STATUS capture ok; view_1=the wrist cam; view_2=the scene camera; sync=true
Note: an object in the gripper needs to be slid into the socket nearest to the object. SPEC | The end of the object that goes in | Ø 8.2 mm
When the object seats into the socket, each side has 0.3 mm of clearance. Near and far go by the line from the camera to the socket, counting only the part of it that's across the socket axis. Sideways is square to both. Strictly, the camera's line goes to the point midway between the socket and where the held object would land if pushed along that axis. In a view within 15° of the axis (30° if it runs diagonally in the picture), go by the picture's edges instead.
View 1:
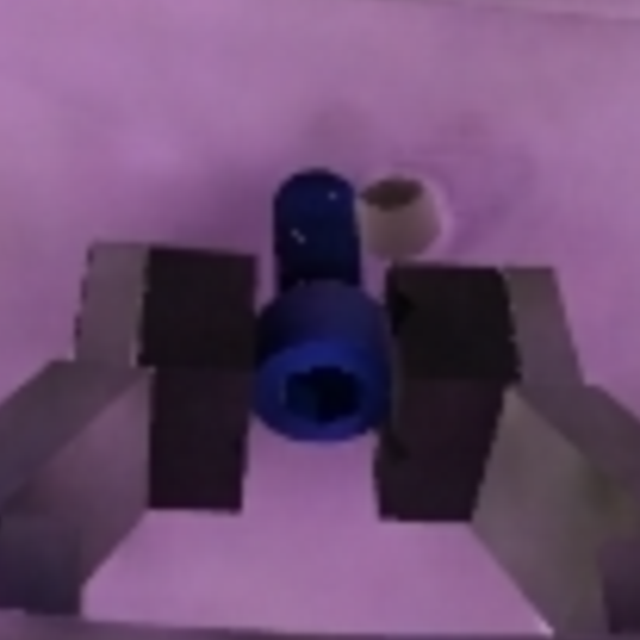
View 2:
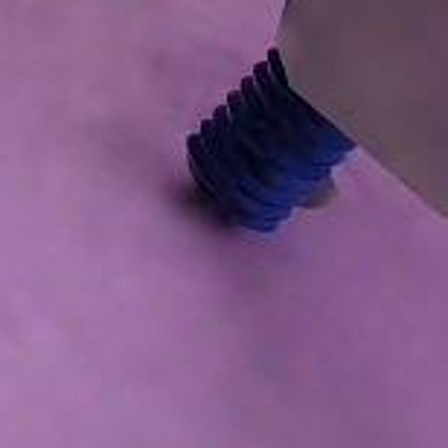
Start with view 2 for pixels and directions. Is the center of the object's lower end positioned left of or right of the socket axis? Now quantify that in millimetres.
Left, 1.9 mm

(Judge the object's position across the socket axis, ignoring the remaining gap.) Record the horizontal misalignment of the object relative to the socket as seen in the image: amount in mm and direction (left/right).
1.9 mm left

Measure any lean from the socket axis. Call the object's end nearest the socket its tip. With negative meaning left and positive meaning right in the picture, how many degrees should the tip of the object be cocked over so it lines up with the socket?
16°

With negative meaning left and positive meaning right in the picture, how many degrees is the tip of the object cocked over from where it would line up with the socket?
-16°

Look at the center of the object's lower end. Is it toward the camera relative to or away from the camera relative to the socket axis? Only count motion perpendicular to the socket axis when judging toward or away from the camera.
Toward

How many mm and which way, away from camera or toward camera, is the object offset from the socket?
8.5 mm toward the camera.
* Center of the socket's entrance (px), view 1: [396, 219]
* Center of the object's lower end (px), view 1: [314, 198]
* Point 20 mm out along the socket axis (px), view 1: [409, 306]
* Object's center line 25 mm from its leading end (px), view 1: [319, 375]
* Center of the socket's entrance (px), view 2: [273, 165]
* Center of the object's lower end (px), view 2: [229, 186]
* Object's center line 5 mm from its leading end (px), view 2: [281, 133]
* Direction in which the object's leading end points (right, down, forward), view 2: [-0.58, 0.61, 0.54]
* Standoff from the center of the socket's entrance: 1.3 mm
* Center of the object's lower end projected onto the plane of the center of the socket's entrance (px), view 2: [220, 202]
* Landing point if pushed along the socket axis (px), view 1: [314, 193]

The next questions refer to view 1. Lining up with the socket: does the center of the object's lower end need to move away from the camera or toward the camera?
Away
